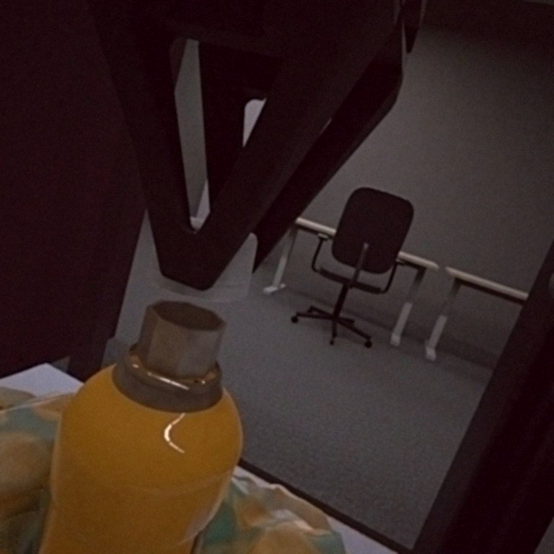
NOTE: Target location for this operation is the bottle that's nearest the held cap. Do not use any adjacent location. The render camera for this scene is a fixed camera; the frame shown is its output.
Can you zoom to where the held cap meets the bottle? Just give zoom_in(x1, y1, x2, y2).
zoom_in(90, 190, 260, 360)
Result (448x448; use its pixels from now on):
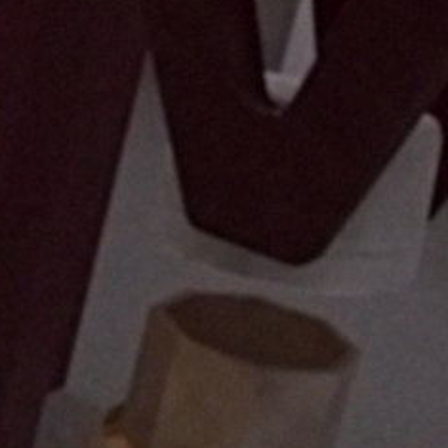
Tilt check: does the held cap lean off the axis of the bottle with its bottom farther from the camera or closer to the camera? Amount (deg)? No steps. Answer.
closer, 1°
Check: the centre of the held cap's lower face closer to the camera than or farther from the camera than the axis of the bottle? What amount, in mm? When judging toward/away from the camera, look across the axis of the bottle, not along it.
closer, 0.1 mm
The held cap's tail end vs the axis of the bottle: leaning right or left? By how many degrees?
left, 4°
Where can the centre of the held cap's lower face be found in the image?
(287, 251)
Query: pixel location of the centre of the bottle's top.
(259, 329)
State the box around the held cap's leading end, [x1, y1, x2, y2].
[151, 213, 415, 295]
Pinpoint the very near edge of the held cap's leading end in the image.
(276, 287)
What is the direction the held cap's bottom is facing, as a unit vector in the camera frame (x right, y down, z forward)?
[-0.23, 0.95, 0.20]
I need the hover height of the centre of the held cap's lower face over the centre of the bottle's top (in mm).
10.5 mm
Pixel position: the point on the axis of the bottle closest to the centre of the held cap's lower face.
(282, 249)
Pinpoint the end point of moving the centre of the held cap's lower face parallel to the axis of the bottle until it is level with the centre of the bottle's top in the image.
(264, 331)
